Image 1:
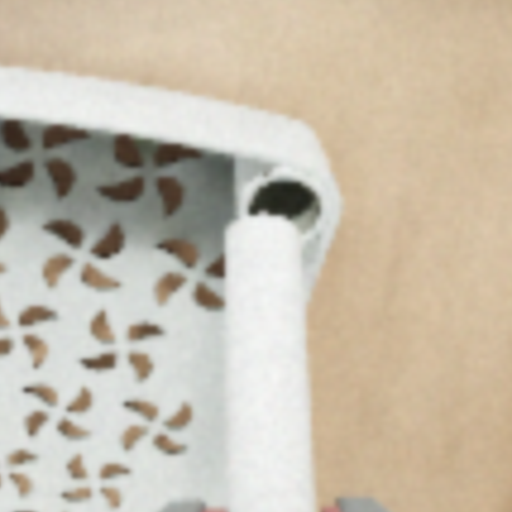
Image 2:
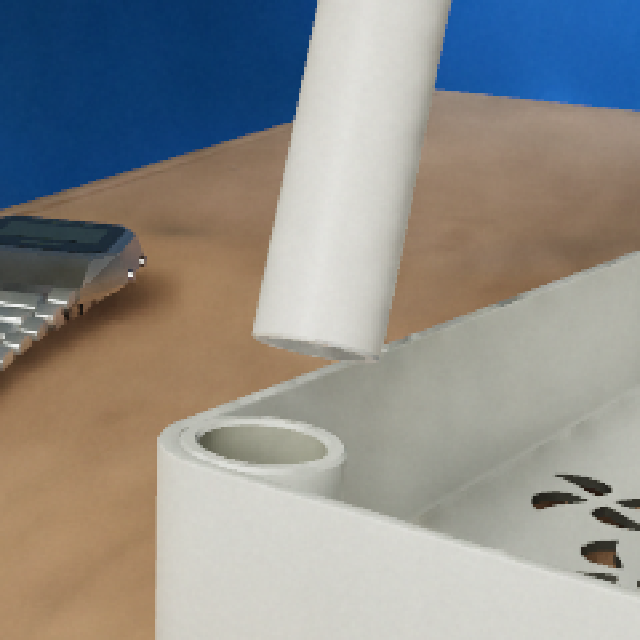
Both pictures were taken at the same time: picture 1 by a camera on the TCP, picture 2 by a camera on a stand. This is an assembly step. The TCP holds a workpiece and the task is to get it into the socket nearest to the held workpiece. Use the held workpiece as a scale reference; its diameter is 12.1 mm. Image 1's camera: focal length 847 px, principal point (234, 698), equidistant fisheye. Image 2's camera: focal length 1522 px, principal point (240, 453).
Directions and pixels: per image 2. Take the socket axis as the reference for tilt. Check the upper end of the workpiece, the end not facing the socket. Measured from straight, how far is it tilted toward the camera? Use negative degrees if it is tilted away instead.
-21.5°
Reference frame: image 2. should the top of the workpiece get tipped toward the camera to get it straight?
yes
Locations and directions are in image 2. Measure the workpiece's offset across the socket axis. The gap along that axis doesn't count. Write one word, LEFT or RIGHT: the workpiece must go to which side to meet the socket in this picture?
LEFT
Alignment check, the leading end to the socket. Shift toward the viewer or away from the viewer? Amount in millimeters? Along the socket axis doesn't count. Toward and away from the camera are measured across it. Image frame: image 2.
away, 1 mm
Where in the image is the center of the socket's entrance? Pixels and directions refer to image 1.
(284, 211)
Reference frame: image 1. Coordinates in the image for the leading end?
(261, 237)
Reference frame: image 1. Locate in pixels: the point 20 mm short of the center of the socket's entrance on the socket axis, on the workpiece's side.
(292, 264)
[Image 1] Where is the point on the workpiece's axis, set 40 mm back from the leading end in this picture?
(268, 449)
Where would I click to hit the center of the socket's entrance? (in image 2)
(263, 441)
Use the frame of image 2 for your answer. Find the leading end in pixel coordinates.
(315, 350)
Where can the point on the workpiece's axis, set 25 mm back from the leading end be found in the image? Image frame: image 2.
(367, 88)
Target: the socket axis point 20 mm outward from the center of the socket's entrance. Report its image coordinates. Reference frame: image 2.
(280, 234)
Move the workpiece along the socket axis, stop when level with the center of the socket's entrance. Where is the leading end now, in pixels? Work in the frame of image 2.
(306, 448)
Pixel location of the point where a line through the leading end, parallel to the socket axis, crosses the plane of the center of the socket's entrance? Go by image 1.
(259, 213)
